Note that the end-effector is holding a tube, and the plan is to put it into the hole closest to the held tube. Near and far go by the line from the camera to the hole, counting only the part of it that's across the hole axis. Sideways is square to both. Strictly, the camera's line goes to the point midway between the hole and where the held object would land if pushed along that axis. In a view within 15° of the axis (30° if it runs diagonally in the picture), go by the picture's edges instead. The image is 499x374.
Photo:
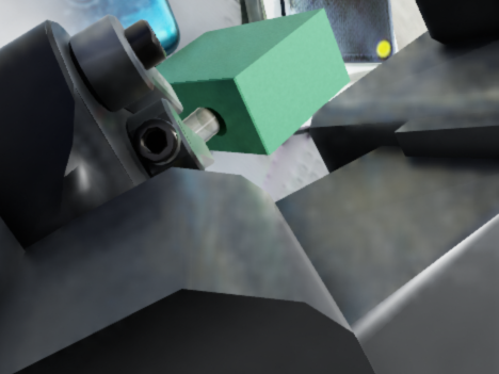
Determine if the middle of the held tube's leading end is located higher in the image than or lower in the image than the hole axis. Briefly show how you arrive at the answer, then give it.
Leading end at [207, 120], hole at [213, 121]
Gap along the axis ≈ 2.9 mm
Pushed straight in, it lands at [212, 115]
Its miss has a component of 5.0 px toward the top of the picture
Scale that way ≈ 2.84 px/mm
Offset = 5.0 / 2.84 = 1.8 mm
=> higher
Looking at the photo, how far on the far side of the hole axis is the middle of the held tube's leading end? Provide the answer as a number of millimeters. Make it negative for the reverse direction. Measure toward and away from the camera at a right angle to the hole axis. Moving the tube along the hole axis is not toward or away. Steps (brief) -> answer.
Leading end at [207, 120], hole at [213, 121]
Gap along the axis ≈ 2.9 mm
Pushed straight in, it lands at [212, 115]
Its miss has a component of 3.3 px nearer to the camera
Scale that way ≈ 1.54 px/mm
Offset = 3.3 / 1.54 = 2.1 mm
=> -2.1
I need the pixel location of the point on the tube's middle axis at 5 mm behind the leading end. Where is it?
[198, 128]
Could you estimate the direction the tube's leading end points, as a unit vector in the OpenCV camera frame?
[0.69, -0.57, 0.45]
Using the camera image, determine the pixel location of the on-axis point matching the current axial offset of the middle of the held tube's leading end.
[208, 126]
